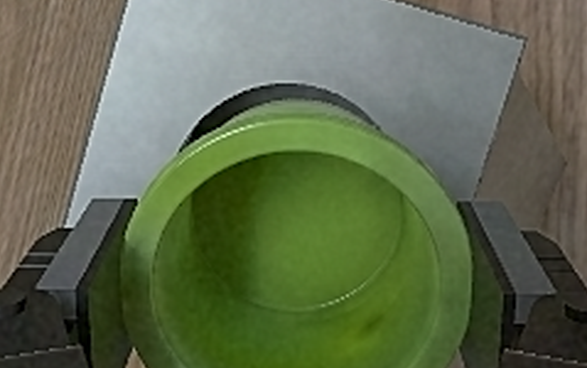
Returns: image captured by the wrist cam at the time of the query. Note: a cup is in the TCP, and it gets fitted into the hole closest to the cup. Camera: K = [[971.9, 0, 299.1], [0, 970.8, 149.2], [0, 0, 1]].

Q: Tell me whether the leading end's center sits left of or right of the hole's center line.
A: Right
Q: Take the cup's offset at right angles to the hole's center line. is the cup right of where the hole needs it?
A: yes
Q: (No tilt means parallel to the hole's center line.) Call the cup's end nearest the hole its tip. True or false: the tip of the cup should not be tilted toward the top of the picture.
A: True
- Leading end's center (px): (297, 207)
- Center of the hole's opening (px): (286, 201)
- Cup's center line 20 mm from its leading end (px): (296, 250)
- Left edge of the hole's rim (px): (167, 202)
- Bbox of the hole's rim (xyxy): [168, 83, 404, 316]
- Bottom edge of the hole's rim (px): (287, 316)
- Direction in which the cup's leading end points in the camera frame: [0.00, -0.28, 0.96]
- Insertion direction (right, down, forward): [-0.02, -0.12, 0.99]
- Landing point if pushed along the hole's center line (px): (296, 201)
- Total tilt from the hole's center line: 10°
